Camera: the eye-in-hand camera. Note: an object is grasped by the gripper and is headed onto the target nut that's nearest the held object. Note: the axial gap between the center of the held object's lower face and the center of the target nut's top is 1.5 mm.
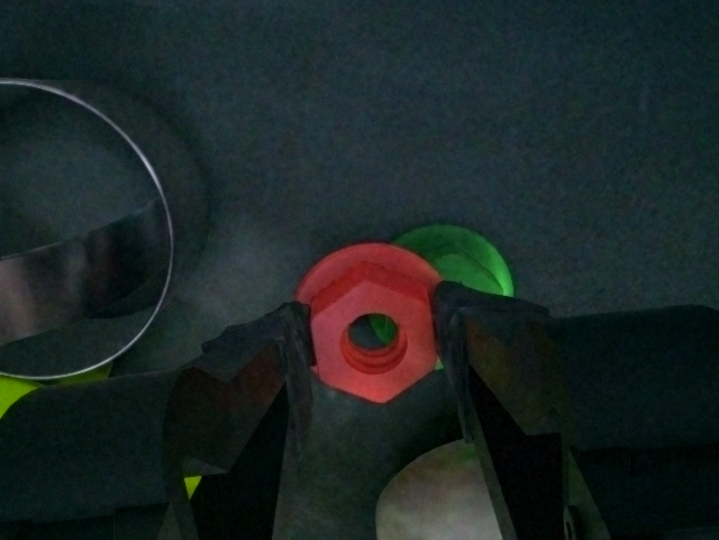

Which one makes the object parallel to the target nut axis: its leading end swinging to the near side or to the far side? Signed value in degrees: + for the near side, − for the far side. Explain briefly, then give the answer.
Leading end at [372, 318]
10 mm back along its center line: [373, 337]
If it were straight, that would be at [372, 334]
The difference has a component of 3.3 px to the far side
At about 4.72 px/mm, that's 3.3 / 4.72 = 0.7 mm
Its tail end leans asin(0.7 / 10) = 4° that way, so its leading end points to the near side
Answer: -4
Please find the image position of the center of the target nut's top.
[445, 312]
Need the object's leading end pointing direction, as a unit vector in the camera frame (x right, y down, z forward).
[-0.01, -0.32, 0.95]
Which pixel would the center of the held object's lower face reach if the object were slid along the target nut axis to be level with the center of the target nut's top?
[372, 316]
